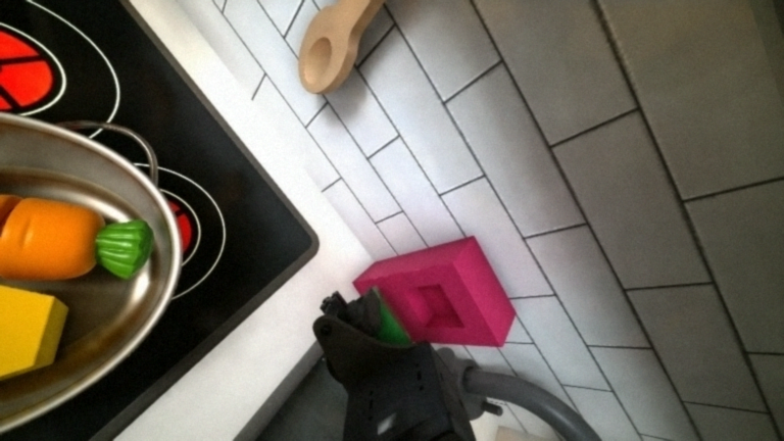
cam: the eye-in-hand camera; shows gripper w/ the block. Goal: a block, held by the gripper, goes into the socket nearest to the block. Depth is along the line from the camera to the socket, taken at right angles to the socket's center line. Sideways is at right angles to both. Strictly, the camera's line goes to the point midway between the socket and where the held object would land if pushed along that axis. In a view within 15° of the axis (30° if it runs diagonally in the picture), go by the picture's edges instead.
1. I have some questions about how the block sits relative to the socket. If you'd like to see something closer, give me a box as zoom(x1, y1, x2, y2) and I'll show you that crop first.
zoom(330, 200, 490, 360)
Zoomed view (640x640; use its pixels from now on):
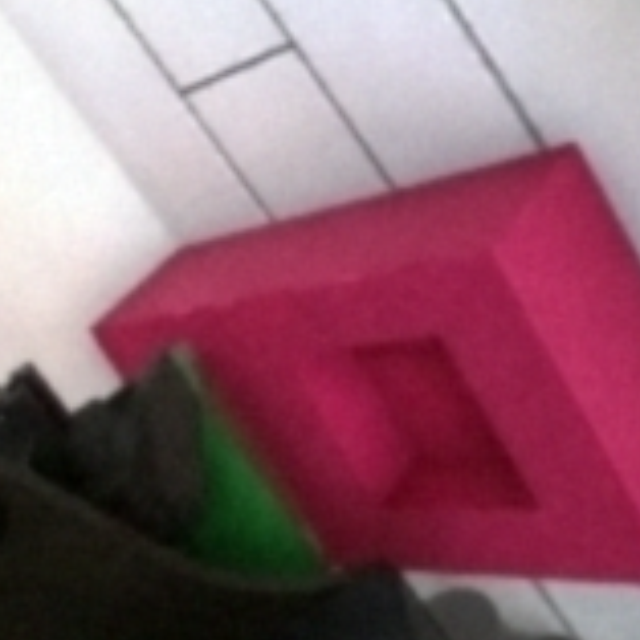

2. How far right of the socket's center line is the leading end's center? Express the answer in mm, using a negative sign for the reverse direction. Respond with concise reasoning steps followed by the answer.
Leading end at (254, 452), socket at (407, 429)
Gap along the axis ≈ 22.8 mm
Pushed straight in, it lands at (322, 372)
Its miss has a component of 102.1 px left
Scale that way ≈ 5.46 px/mm
Offset = 102.1 / 5.46 = 18.7 mm
So: -18.7

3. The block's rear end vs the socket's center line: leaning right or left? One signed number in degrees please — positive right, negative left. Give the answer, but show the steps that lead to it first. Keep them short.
Leading end at (254, 452)
10 mm back along its center line: (209, 487)
If it were straight, that would be at (221, 491)
The difference has a component of 14.1 px left
At about 5.83 px/mm, that's 14.1 / 5.83 = 2.4 mm
Its rear end leans asin(2.4 / 10) = 14° that way, so its leading end points right
So: -14

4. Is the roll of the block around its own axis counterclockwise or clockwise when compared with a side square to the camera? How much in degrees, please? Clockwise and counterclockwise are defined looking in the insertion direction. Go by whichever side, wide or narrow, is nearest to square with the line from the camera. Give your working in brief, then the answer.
Across its leading end, its midline runs from (196, 375) to (311, 526)
Square to the camera, that would run from (195, 367) to (316, 540)
So it's rolled about 25° clockwise
So: 25 deg clockwise

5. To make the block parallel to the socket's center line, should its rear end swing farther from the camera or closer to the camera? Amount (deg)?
35 deg closer

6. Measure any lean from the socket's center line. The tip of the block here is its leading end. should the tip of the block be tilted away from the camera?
yes

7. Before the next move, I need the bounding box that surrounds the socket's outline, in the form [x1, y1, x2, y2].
[285, 335, 542, 510]

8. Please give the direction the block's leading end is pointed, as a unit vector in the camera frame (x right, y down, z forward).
[0.80, -0.59, 0.10]
